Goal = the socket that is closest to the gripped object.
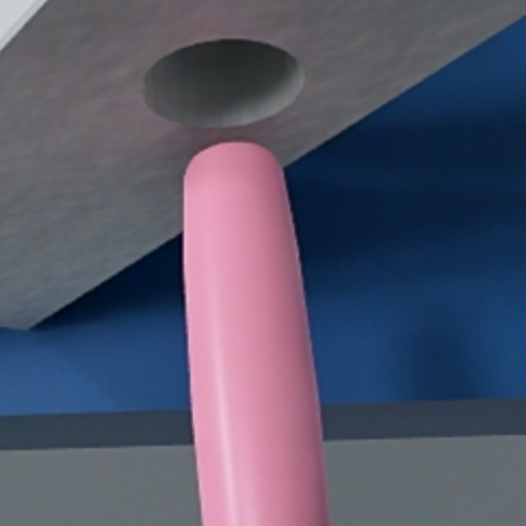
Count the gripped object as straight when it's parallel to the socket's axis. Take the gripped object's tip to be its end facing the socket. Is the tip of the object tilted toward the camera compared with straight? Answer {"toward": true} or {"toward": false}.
{"toward": false}
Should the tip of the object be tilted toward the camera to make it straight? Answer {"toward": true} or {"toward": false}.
{"toward": true}
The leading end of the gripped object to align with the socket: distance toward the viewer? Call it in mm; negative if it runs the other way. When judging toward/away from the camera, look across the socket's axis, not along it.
11.3
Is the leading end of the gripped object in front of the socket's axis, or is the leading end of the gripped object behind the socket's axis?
behind
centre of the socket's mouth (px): (222, 86)
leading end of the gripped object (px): (232, 166)
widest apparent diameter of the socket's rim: 164 px
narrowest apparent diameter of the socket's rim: 88 px
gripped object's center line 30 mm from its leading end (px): (255, 405)
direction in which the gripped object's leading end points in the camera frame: [-0.08, -0.91, 0.41]
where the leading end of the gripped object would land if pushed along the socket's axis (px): (229, 136)
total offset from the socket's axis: 11.3 mm
